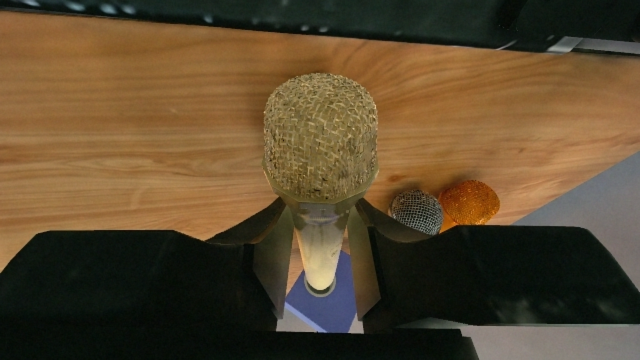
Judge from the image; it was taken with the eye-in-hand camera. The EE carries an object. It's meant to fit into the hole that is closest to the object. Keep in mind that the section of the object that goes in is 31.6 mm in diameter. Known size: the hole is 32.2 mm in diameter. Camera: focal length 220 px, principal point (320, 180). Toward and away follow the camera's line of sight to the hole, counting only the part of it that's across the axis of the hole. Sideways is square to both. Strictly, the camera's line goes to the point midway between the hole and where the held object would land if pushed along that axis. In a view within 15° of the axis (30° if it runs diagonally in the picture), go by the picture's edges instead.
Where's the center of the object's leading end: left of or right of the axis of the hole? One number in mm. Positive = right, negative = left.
-0.3

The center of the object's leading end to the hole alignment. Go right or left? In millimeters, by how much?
Right, 0.3 mm

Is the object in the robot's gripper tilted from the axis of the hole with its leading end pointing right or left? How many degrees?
Right, 6 degrees
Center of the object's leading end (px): (320, 278)
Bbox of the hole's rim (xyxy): [306, 265, 333, 294]
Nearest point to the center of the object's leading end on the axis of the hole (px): (320, 278)
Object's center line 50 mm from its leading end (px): (320, 265)

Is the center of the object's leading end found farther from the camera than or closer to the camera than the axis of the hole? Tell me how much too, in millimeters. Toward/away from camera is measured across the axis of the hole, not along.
Farther, 0.3 mm

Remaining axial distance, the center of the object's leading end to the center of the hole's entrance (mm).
Can't tell exactly from nearly end-on: about 0 to 18 mm. A look from the side would settle it.
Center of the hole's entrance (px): (320, 279)
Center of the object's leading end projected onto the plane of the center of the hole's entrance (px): (320, 278)
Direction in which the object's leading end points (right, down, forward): [0.00, 0.62, 0.79]
